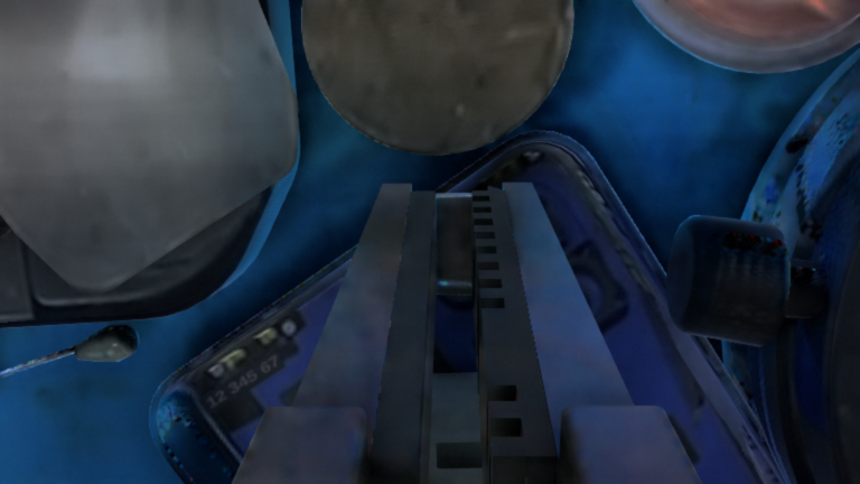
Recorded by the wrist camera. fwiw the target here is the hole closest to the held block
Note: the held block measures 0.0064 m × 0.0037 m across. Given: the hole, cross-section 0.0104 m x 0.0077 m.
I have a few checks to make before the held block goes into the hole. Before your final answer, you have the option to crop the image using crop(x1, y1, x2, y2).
crop(310, 44, 750, 484)
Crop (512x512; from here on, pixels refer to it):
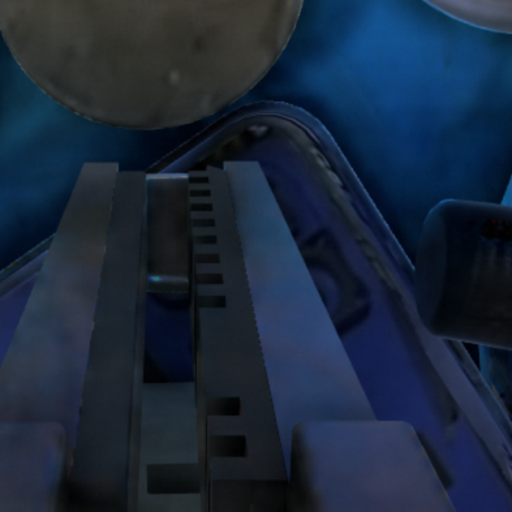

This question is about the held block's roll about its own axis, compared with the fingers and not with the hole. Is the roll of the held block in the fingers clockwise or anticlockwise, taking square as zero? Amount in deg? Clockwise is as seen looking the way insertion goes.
9° anticlockwise

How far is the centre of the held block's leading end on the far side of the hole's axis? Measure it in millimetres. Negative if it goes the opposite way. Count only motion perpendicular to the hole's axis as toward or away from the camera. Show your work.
Leading end at (171, 290), hole at (194, 477)
Gap along the axis ≈ 19.8 mm
Pushed straight in, it lands at (176, 463)
Its miss has a component of 14.1 px further from the camera
Scale that way ≈ 3.77 px/mm
Offset = 14.1 / 3.77 = 3.7 mm
Final answer: +3.7

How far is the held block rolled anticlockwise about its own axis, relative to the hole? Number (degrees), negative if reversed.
+8

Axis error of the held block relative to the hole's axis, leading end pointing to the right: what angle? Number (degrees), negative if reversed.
-2

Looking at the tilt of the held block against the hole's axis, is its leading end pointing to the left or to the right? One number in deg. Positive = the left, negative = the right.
+2

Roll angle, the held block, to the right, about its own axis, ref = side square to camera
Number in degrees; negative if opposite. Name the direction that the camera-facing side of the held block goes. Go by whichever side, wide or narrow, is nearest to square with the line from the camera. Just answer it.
+9
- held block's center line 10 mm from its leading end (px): (172, 199)
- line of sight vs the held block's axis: 76°
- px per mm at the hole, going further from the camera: 3.9
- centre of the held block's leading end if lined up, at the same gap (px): (190, 298)
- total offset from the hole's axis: 4.2 mm
